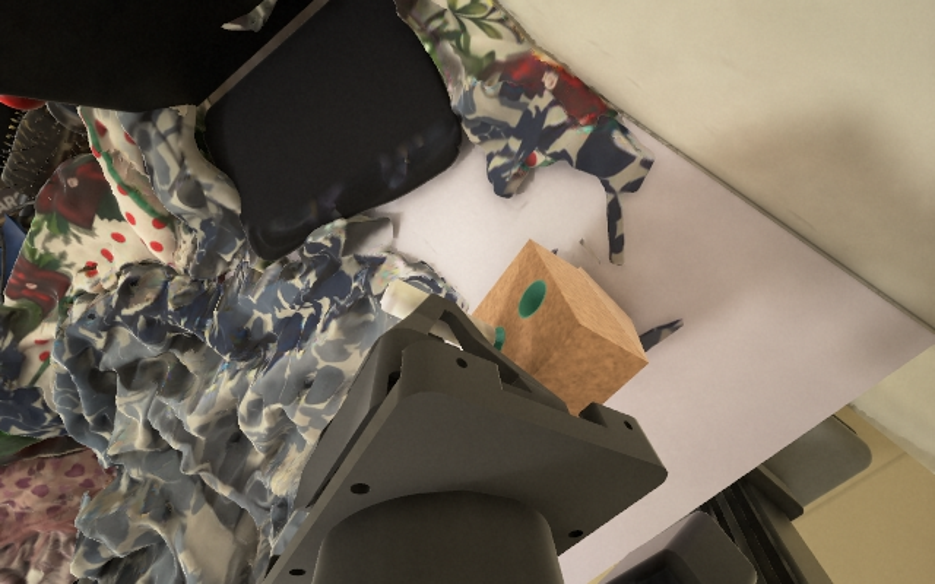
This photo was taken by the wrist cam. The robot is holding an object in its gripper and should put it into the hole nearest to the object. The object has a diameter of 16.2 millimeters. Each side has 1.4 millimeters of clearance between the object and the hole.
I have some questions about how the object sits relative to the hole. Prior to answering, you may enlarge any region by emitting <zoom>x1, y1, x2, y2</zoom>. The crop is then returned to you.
<zoom>350, 240, 520, 410</zoom>
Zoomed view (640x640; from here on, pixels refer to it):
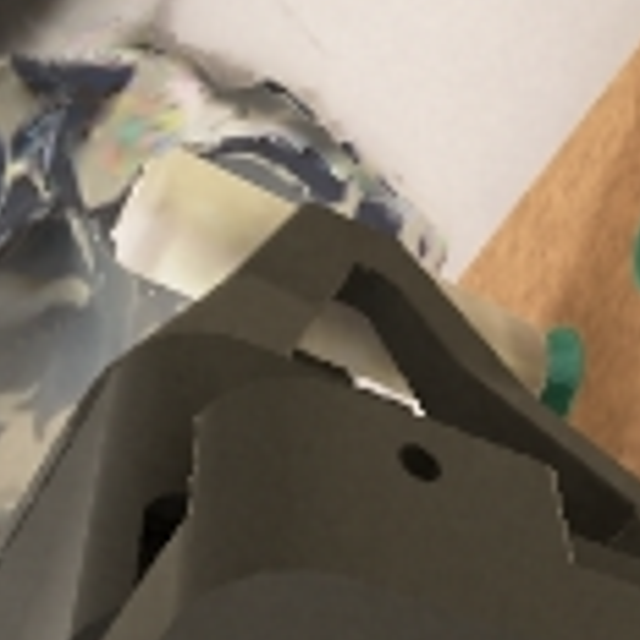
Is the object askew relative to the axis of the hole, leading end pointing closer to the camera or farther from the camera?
closer
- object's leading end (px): (526, 386)
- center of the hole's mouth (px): (537, 395)
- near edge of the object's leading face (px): (545, 395)
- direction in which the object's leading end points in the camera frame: [0.86, 0.44, 0.26]
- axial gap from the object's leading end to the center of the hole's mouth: 3.2 mm
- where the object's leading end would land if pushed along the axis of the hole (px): (545, 395)
